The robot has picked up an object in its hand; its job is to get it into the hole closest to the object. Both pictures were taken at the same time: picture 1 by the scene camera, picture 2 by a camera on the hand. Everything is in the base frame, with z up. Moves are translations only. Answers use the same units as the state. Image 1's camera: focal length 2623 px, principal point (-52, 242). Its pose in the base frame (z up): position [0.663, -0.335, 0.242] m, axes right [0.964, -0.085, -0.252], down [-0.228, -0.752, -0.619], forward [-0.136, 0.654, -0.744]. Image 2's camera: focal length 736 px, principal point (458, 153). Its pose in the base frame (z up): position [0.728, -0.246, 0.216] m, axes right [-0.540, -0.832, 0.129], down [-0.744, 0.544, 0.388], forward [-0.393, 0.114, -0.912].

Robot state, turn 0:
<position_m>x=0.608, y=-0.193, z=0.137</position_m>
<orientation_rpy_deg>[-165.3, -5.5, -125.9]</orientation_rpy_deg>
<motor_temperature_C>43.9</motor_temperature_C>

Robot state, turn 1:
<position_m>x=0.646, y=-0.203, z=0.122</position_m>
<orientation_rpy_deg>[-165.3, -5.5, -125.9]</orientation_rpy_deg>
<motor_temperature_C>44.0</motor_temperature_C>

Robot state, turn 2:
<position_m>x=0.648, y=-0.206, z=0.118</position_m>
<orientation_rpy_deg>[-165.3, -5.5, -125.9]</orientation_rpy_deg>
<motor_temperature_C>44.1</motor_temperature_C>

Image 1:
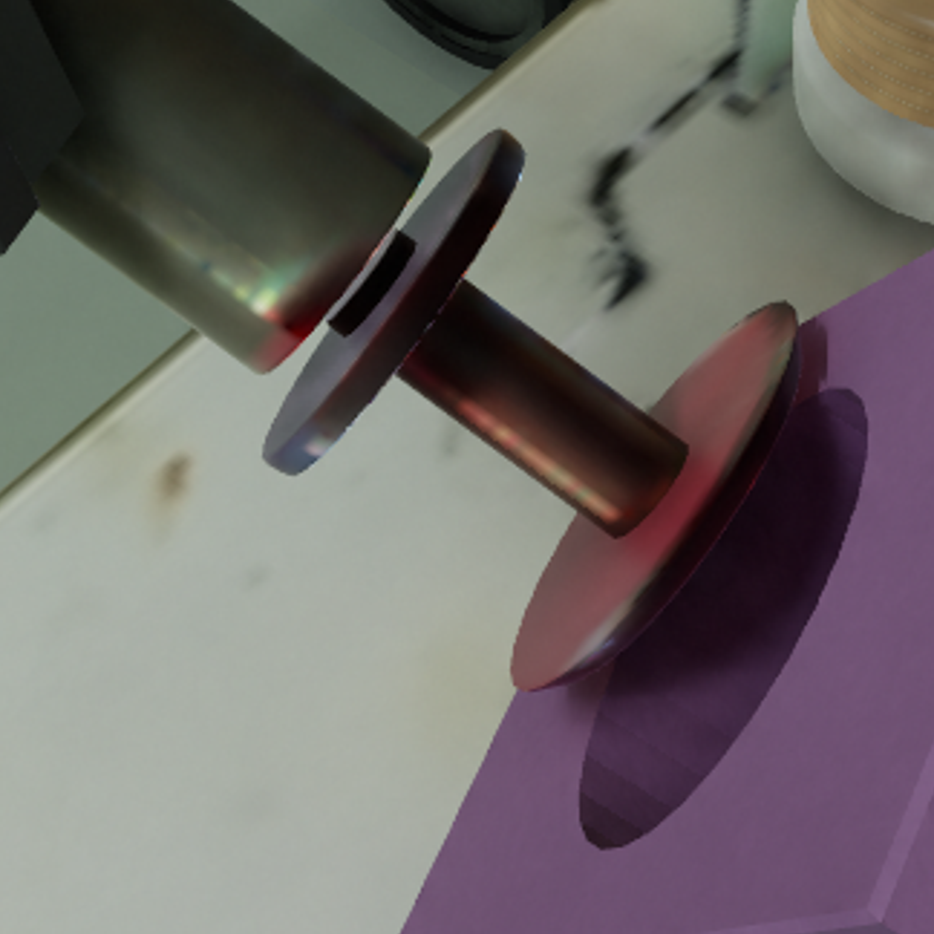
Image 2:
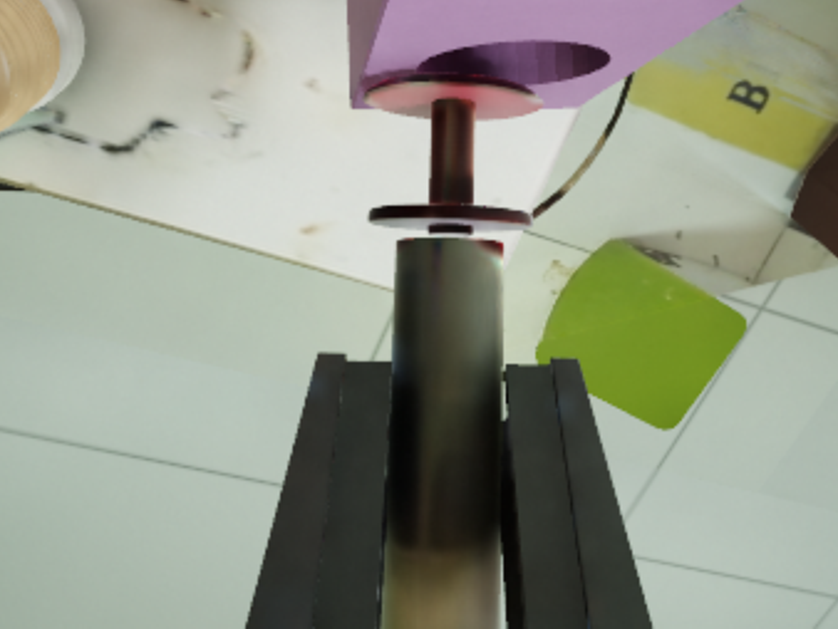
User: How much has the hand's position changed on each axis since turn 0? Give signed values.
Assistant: x=0.040, y=-0.013, z=-0.019
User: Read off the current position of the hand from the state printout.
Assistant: x=0.648, y=-0.206, z=0.118
